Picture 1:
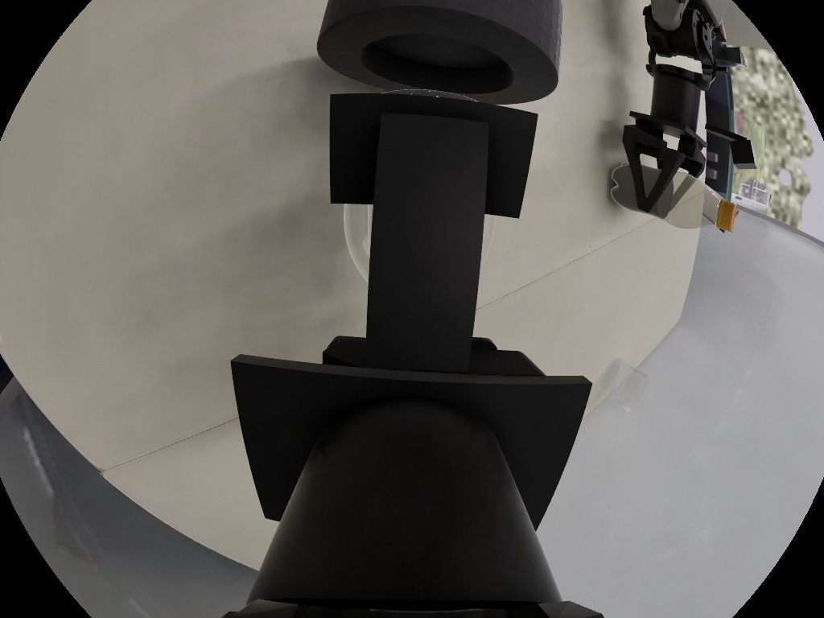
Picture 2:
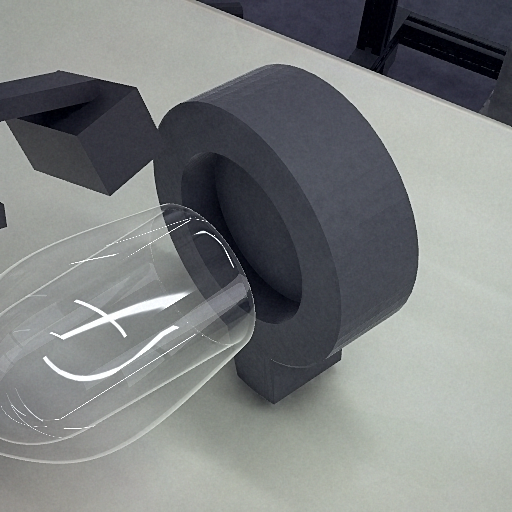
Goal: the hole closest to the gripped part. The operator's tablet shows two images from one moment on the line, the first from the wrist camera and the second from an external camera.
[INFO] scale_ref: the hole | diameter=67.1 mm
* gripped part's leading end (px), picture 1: (428, 108)
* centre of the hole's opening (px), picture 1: (436, 68)
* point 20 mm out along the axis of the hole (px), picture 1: (429, 108)
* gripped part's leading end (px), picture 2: (200, 277)
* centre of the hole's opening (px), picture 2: (238, 239)
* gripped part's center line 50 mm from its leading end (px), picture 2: (84, 346)
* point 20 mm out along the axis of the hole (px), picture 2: (193, 264)
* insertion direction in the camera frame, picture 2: [0.76, -0.44, 0.48]
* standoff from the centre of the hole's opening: 18.5 mm
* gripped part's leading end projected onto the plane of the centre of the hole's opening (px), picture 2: (240, 254)
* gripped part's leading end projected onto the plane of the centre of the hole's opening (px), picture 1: (434, 73)

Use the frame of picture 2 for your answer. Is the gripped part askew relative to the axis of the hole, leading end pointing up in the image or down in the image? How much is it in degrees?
up, 1°

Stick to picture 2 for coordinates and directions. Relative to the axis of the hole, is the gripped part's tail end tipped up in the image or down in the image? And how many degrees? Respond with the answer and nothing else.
down, 1°

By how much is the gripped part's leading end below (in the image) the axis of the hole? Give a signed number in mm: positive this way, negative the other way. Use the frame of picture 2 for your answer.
4.8

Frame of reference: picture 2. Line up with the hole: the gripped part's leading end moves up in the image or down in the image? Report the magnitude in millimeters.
up, 4.8 mm

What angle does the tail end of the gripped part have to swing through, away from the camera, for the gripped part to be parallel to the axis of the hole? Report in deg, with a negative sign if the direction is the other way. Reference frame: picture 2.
5

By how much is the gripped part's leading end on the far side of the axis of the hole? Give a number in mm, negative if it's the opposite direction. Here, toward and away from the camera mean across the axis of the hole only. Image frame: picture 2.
3.8

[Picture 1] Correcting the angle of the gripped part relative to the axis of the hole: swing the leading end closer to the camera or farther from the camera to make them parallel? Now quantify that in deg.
closer, 1°
